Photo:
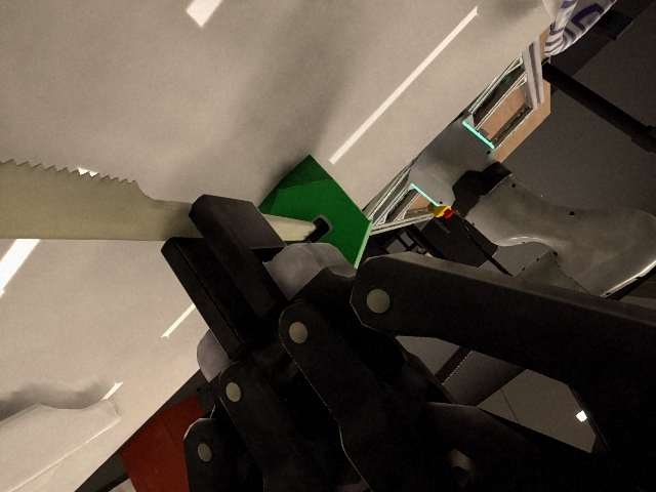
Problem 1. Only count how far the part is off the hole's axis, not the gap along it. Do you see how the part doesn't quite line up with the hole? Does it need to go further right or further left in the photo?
It needs to go further right.
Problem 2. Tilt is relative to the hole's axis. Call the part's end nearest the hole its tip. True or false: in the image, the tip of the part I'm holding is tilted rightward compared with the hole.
True
